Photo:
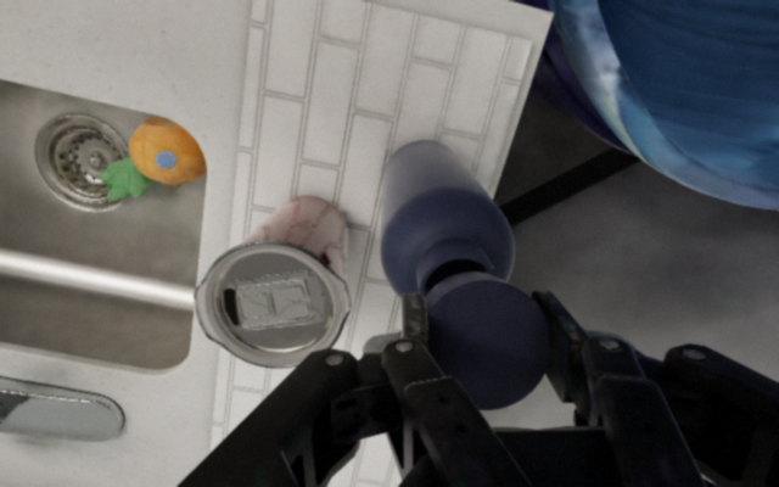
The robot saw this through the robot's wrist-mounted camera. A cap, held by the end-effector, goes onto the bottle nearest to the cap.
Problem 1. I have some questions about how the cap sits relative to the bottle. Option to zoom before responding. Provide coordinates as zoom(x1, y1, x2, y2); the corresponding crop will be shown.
zoom(360, 200, 580, 420)
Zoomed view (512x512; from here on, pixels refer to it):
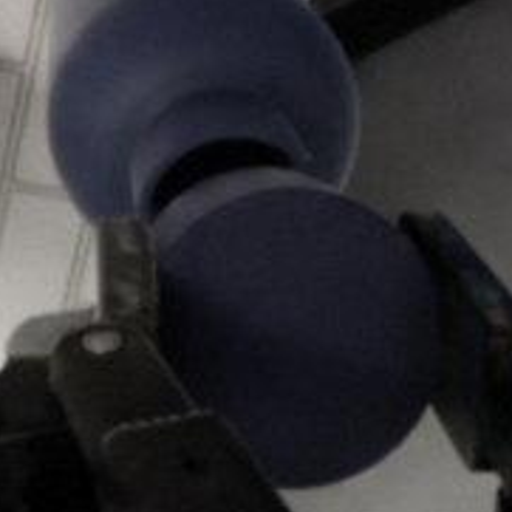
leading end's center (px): (258, 296)
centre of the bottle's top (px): (231, 215)
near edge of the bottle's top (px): (204, 132)
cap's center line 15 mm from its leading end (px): (276, 319)
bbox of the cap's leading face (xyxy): [128, 166, 389, 424]
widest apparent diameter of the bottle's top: 192 px
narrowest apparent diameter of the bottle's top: 167 px
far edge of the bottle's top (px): (257, 293)
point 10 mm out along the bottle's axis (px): (239, 240)
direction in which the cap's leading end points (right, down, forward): [0.00, -0.05, 1.00]
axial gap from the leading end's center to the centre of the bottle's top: 34.2 mm
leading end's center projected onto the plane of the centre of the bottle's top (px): (228, 202)

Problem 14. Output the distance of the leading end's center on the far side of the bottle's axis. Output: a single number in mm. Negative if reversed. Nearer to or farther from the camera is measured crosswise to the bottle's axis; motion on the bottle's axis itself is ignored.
-2.8

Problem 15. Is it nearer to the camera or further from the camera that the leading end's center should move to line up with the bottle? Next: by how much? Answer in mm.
2.8 mm further

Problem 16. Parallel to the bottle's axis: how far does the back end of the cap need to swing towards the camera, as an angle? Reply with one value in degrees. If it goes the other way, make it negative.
-17

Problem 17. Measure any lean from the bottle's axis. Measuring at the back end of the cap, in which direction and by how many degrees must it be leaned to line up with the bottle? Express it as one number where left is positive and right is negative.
+5°

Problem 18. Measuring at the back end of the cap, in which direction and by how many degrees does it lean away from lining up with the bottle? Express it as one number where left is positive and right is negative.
-5°
